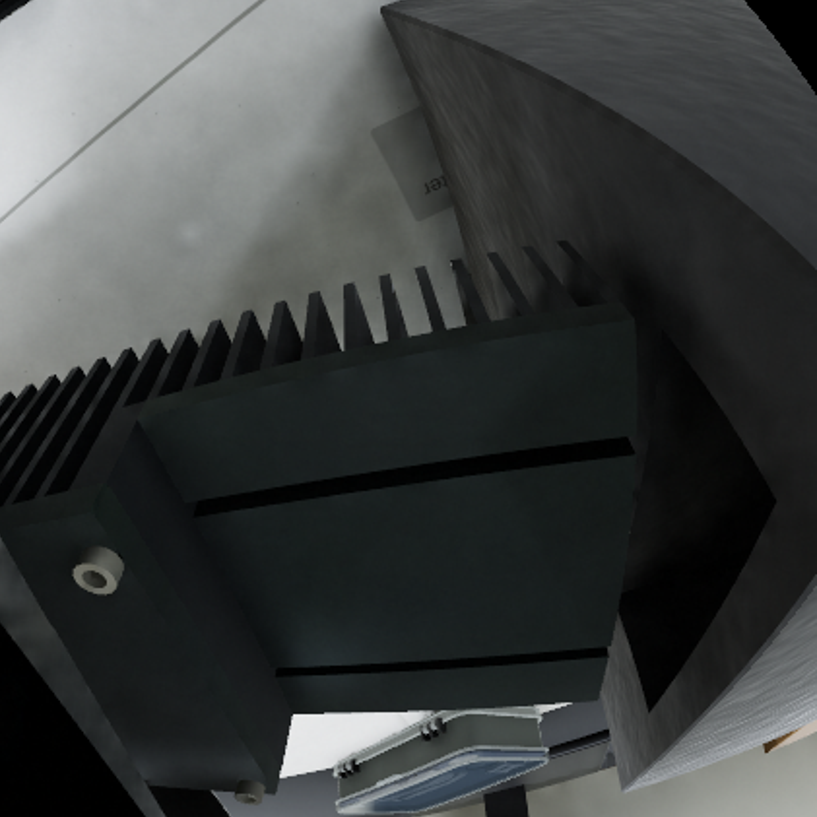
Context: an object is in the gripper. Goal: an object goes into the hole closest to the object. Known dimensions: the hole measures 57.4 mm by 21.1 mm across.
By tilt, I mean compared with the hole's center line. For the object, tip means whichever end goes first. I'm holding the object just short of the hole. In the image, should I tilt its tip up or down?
Up
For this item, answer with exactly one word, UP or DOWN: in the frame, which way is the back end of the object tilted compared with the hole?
UP
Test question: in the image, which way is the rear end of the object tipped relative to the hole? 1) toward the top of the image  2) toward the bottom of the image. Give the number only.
1
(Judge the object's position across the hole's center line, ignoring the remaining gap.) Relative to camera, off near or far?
Near
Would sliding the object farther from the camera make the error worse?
No
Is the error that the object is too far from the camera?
No
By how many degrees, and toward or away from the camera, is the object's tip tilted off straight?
4.6 degrees, toward the camera.
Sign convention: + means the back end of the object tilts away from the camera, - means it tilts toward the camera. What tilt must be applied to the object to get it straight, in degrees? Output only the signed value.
-4.6
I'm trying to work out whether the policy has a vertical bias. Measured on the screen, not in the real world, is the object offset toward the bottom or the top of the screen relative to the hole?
Top
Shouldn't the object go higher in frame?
No
